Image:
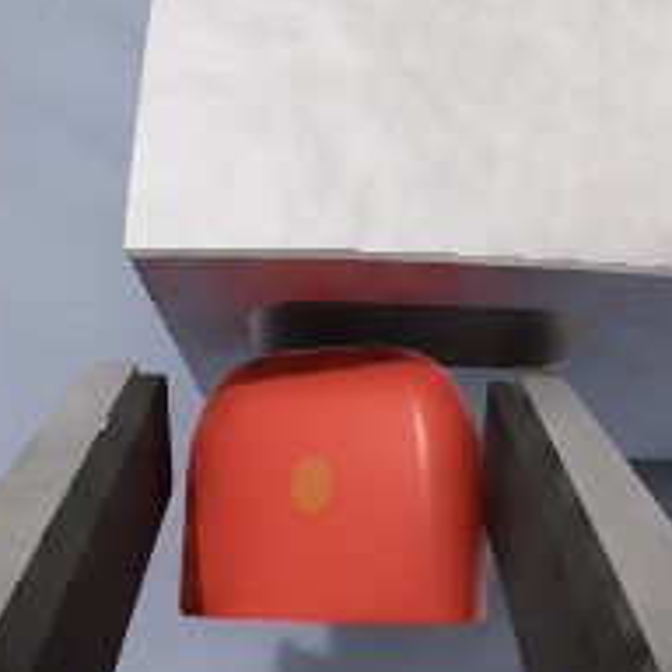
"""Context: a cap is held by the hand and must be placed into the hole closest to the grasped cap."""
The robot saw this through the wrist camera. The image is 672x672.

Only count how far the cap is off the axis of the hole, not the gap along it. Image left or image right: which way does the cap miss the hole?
Image left
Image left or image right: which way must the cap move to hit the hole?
Image right
